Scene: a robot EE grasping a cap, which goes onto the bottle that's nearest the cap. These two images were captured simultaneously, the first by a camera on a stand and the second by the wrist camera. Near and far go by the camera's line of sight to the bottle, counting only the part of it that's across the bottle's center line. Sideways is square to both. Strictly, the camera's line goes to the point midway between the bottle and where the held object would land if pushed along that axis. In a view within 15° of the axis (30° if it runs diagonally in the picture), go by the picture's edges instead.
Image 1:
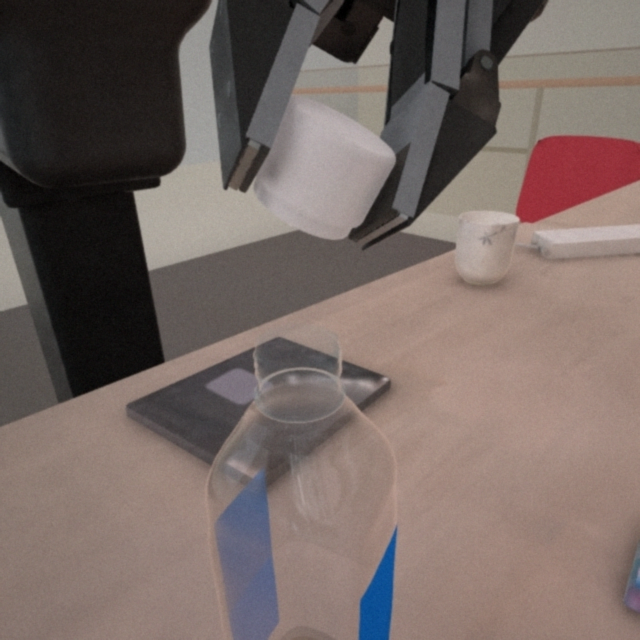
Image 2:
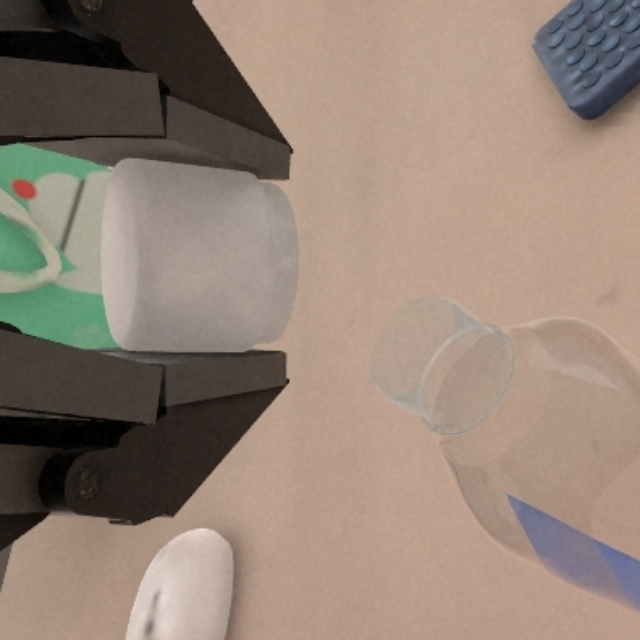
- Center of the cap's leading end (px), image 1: [301, 209]
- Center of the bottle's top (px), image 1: [297, 348]
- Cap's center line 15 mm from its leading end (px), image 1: [326, 159]
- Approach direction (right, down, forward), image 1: [0.02, 0.90, 0.43]
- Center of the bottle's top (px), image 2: [417, 347]
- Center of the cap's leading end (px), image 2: [270, 264]
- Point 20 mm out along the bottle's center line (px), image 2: [349, 303]
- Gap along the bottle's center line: 41 mm
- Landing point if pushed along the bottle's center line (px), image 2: [424, 362]
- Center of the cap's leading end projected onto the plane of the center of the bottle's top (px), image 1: [306, 340]
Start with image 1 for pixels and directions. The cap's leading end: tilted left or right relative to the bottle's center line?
Left
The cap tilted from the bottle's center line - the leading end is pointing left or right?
Left
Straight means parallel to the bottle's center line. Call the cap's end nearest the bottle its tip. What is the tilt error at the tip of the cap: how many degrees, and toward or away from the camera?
10° away from the camera
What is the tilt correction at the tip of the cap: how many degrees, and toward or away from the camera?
10° toward the camera
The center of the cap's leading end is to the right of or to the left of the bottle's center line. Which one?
Right
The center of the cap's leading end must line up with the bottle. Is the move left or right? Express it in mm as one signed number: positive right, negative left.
-3
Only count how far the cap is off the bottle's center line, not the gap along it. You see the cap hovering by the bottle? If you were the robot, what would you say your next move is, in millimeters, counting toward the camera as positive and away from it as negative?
+5 mm
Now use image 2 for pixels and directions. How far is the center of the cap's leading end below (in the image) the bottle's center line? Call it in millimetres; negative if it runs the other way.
+2
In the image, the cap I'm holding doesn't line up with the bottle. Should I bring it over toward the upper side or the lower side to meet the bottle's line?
upper
